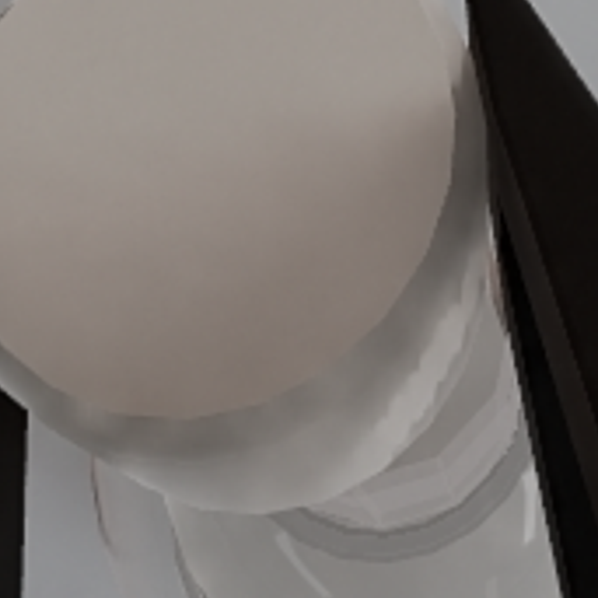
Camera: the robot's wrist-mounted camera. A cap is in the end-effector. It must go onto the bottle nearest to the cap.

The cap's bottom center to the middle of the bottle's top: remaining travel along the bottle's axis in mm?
Can't tell exactly from nearly end-on: about 13 to 28 mm. A look from the side would settle it.

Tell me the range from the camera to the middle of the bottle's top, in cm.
13.8 cm

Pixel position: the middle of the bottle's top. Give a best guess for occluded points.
(352,313)

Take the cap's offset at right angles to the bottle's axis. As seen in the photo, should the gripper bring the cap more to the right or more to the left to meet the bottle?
It should bring it more to the right.

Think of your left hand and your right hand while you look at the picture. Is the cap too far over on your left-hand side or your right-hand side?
It's too far over on the left-hand side.

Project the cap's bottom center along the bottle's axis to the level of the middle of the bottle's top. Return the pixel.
(301,326)

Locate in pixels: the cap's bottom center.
(262,262)

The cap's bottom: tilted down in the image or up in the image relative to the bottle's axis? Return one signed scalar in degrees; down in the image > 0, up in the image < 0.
-0.8

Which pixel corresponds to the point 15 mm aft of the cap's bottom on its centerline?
(231,208)

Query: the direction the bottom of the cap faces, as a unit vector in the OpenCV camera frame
[0.14, 0.44, 0.89]

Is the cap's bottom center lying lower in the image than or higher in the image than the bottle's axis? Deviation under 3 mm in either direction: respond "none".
none

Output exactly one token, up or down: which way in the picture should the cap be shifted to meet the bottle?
up

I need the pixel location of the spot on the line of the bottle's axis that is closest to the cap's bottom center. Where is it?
(322,247)
